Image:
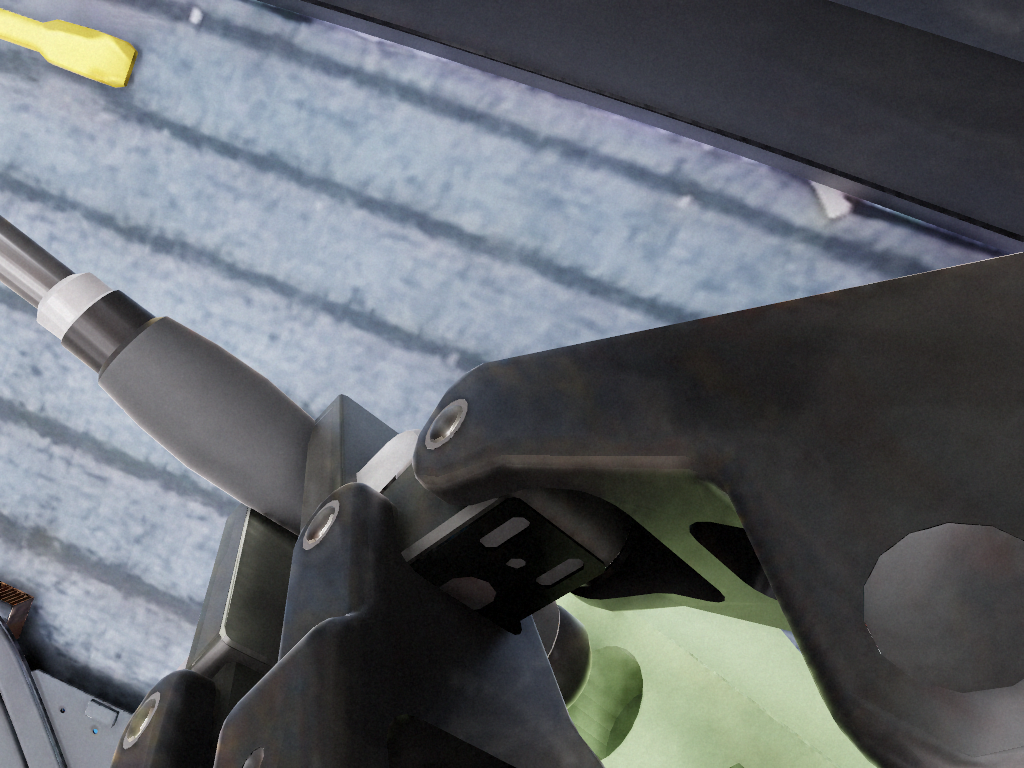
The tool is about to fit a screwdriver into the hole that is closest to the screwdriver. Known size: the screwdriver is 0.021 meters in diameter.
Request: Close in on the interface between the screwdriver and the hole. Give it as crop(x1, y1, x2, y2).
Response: crop(460, 528, 700, 768)
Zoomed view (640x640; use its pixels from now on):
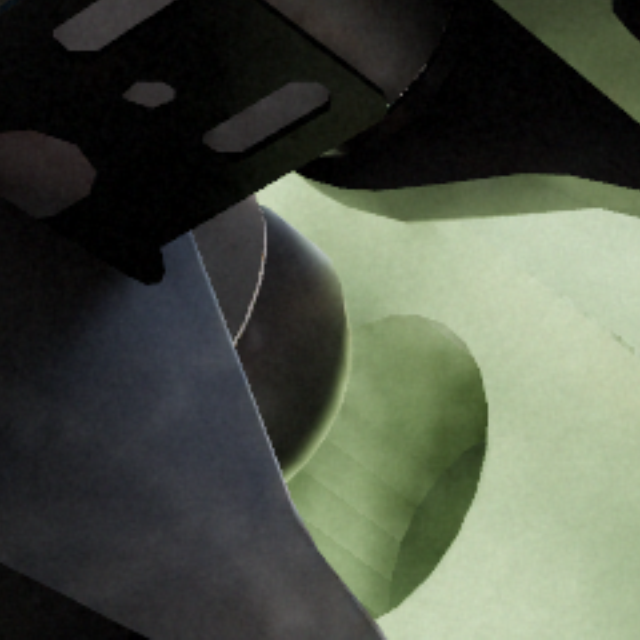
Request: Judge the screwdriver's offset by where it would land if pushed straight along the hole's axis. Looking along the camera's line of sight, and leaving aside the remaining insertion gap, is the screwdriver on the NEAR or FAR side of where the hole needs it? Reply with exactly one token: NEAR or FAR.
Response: FAR
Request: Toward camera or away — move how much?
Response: 8 mm toward the camera.
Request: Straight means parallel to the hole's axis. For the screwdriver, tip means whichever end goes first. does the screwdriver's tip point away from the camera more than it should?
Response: no
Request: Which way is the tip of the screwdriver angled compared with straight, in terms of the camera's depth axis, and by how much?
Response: Toward the camera, 3°
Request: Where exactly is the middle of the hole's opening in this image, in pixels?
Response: (360, 464)
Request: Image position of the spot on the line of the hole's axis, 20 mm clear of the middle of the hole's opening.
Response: (163, 316)
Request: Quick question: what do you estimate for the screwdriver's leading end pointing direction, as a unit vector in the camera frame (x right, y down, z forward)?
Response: [0.71, 0.65, 0.27]
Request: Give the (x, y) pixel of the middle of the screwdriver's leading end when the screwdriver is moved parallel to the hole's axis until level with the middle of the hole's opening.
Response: (304, 419)
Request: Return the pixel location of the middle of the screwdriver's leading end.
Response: (286, 405)
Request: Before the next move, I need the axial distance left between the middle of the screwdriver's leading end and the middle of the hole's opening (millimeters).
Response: 2 mm
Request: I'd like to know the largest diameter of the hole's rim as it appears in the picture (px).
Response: 340 px
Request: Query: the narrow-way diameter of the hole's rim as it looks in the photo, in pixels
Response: 218 px
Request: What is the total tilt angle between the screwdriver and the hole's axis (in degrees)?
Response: 3°
